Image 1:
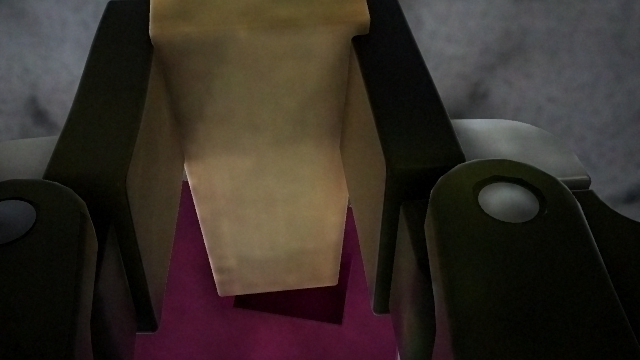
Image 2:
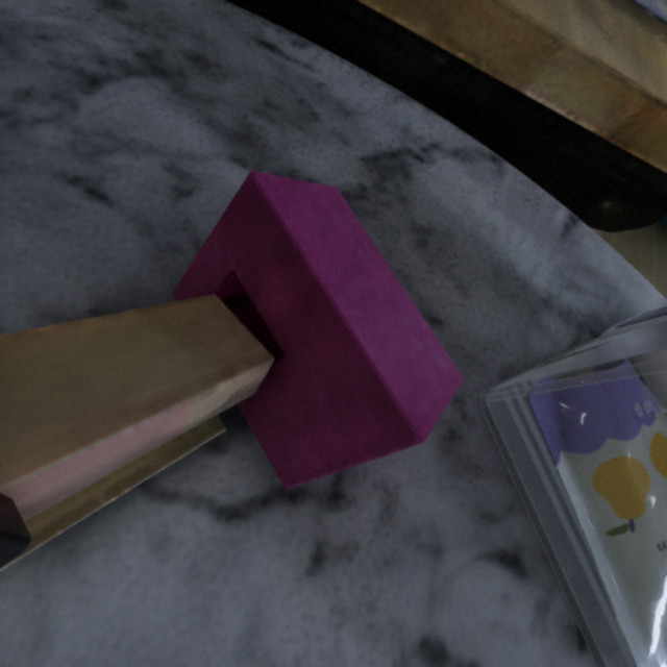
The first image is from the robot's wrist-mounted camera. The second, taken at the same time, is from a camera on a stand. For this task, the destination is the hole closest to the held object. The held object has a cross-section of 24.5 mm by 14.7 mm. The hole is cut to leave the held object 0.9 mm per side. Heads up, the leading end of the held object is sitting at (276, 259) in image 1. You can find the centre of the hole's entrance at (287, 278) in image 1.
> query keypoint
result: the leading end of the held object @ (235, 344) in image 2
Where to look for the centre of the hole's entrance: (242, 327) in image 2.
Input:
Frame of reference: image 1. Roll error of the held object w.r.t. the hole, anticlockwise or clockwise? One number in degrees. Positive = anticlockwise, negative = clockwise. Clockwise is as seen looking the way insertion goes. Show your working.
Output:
Across its leading end, its midline runs from (217, 265) to (333, 254)
Matched to the hole, that would run from (219, 250) to (333, 268)
So it's rolled about 16° anticlockwise
=> 16
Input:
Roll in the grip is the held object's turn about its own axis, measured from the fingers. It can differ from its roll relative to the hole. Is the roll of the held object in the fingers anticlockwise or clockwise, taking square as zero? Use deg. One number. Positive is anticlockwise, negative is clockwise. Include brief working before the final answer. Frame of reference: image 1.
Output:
Across its leading end, its midline runs from (217, 265) to (333, 254)
Square in the fingers, that would run from (217, 263) to (333, 256)
So it's rolled about 2° anticlockwise
=> 2
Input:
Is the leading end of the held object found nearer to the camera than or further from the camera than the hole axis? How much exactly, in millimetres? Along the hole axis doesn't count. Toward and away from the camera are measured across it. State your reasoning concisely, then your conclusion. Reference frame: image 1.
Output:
Image 1: leading end at (276, 259), hole at (287, 278)
Image 2: leading end at (235, 344), hole at (242, 327)
Let g be the gap along the axis, d the offset away from image 1's camera, and s the offset to the right in image 1
s ≈ -2.3 mm
In image 1 it looks 3.9 mm out along the axis: 0.4 g + 0.91 d + 0.02 s = 3.9
In image 2 it looks 3.1 mm out along the axis: 0.78 g + 0.54 d + 0.32 s = 3.1
Solving: g = 2.8 mm, d = 3.1 mm
=> further, 3.1 mm
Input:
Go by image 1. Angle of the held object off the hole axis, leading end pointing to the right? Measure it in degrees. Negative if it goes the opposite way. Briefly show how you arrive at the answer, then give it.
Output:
Leading end at (276, 259)
50 mm back along its center line: (265, 111)
If it were straight, that would be at (270, 111)
The difference has a component of 4.7 px to the left
At about 6.86 px/mm, that's 4.7 / 6.86 = 0.7 mm
Its back end leans asin(0.7 / 50) = 1° that way, so its leading end points to the right
=> 1
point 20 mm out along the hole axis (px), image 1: (287, 234)
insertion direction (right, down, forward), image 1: [-0.04, 0.54, 0.84]
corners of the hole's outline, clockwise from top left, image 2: (232, 268), (285, 356), (252, 382), (205, 302)
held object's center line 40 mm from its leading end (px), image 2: (44, 413)
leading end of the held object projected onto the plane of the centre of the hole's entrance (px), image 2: (243, 341)
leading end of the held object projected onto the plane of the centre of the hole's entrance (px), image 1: (276, 265)
